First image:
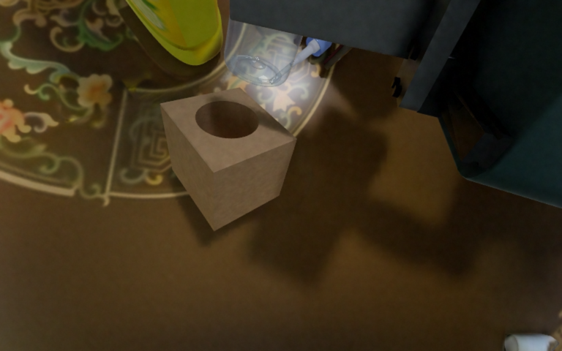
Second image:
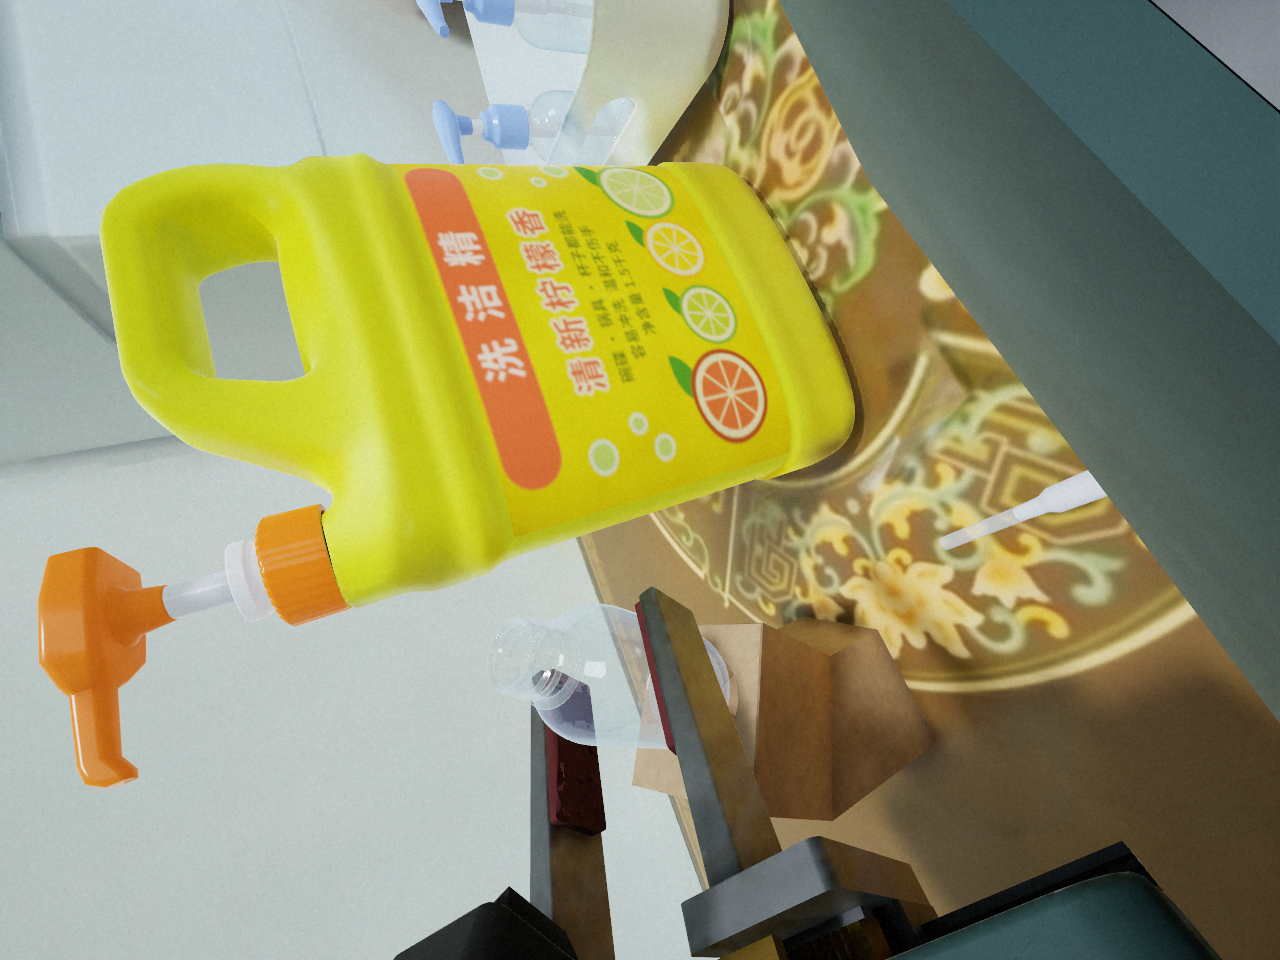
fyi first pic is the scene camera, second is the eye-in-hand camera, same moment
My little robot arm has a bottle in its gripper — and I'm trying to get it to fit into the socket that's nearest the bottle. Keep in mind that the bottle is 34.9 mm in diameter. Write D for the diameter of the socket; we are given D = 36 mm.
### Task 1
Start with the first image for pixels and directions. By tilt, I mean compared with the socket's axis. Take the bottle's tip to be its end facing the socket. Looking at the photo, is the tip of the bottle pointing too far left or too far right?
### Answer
It's pointing too far left.
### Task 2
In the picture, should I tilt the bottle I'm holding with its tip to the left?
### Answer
No
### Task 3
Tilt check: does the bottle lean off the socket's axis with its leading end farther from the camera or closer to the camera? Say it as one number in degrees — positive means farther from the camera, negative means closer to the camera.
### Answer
0
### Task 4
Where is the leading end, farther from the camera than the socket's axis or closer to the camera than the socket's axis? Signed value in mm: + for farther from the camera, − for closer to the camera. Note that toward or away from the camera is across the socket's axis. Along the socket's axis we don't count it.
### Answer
8.9
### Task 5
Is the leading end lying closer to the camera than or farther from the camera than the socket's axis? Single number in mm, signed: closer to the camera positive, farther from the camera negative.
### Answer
-8.9
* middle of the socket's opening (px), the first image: (228, 118)
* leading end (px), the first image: (255, 71)
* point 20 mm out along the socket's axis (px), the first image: (229, 86)
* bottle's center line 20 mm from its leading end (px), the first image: (265, 31)
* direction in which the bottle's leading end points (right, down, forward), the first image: [-0.31, 0.65, 0.70]
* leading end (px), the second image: (686, 689)
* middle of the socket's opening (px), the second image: (697, 698)
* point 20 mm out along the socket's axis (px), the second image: (662, 688)
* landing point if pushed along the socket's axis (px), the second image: (732, 702)
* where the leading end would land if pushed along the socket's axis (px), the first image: (250, 112)
